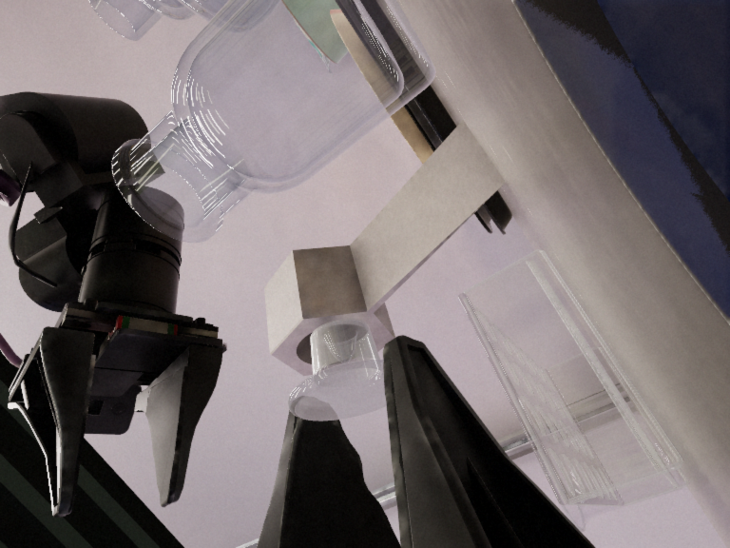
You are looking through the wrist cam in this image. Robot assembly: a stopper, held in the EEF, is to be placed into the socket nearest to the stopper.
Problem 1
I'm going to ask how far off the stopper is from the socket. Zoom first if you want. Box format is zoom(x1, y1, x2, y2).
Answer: zoom(220, 210, 450, 440)
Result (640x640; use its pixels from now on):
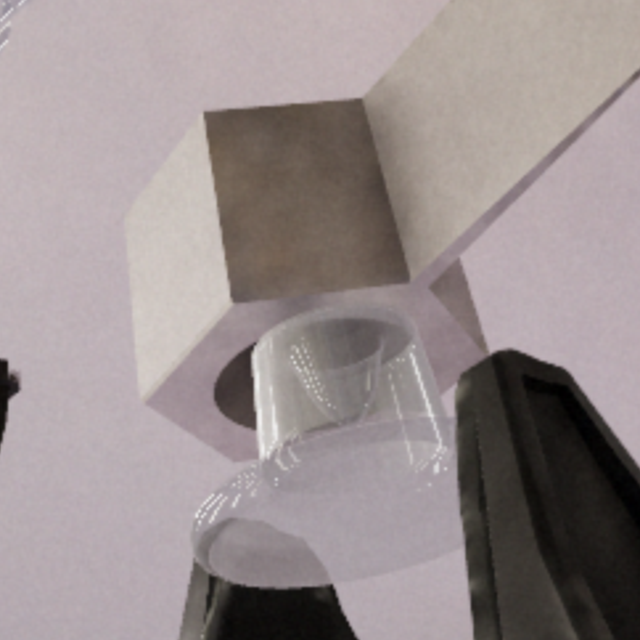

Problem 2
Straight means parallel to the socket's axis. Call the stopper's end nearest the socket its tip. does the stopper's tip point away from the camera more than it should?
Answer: no

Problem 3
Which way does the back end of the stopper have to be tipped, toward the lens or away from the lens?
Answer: Toward the lens

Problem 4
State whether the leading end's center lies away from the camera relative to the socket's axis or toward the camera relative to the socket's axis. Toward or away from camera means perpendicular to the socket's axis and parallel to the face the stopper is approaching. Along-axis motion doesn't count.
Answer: Toward

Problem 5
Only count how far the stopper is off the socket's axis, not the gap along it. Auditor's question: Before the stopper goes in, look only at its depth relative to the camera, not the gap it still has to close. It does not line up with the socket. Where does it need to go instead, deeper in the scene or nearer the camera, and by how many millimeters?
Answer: Deeper in the scene, 13 mm
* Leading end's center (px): (334, 344)
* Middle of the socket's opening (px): (321, 379)
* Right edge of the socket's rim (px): (425, 356)
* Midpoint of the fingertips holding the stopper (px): (432, 491)
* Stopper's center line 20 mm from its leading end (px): (368, 505)
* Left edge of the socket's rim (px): (215, 402)
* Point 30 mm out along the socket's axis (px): (366, 607)
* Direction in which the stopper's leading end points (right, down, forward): [-0.22, -0.80, 0.55]
